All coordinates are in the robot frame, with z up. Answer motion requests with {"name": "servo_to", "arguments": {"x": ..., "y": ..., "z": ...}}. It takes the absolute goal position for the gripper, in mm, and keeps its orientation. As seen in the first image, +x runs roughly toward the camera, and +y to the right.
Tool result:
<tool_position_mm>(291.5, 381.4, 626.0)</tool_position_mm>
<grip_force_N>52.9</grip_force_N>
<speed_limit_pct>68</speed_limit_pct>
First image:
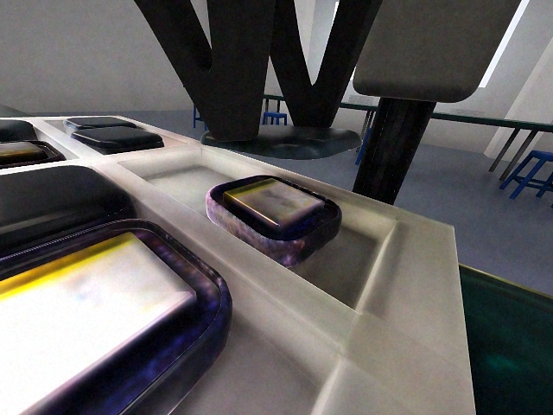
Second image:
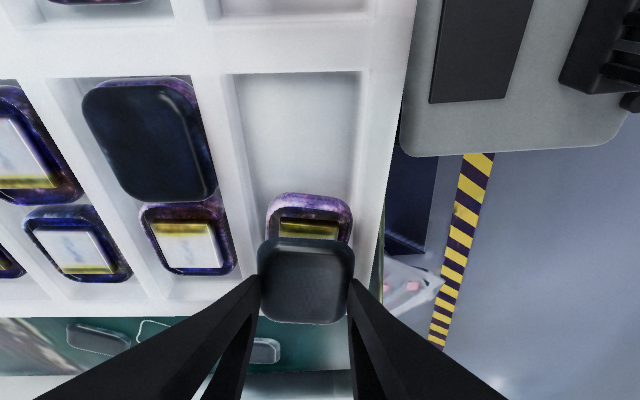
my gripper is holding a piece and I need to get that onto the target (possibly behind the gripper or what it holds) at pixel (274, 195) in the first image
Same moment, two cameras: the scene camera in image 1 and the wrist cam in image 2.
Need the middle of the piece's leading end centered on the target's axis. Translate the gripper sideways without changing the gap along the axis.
{"name": "servo_to", "arguments": {"x": 291.6, "y": 381.3, "z": 626.0}}
